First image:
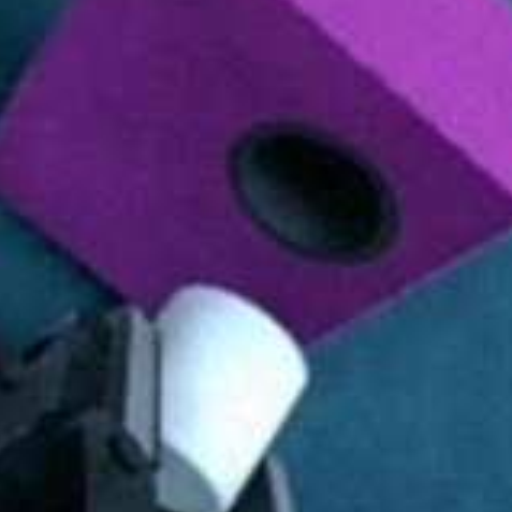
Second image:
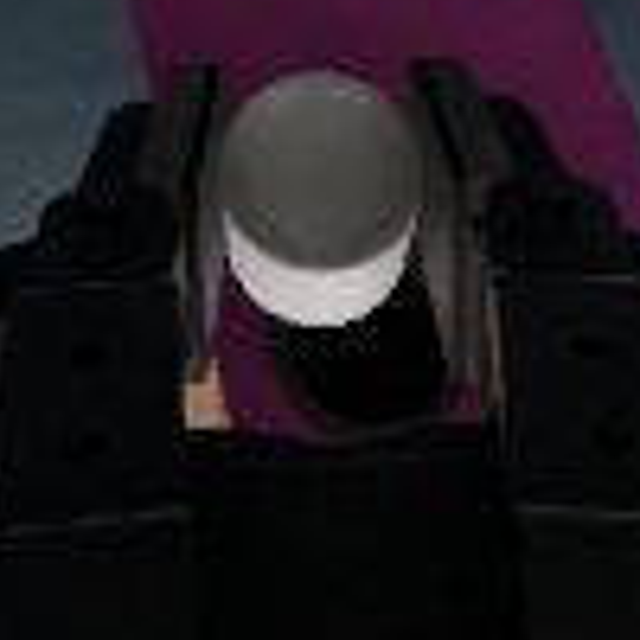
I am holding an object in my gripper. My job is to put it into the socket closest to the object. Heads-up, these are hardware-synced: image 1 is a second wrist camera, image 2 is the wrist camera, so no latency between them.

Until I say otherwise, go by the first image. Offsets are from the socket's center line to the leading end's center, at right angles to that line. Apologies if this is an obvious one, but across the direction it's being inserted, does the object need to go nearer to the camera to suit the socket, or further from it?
nearer
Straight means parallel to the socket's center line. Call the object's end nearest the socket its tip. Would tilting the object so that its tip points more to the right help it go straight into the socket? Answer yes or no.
no
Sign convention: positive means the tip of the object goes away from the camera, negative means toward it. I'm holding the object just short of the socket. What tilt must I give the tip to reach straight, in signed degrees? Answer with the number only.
4
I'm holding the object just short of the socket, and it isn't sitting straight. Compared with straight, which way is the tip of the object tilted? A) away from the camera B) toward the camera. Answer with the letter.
B
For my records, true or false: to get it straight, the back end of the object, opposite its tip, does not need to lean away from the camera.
True
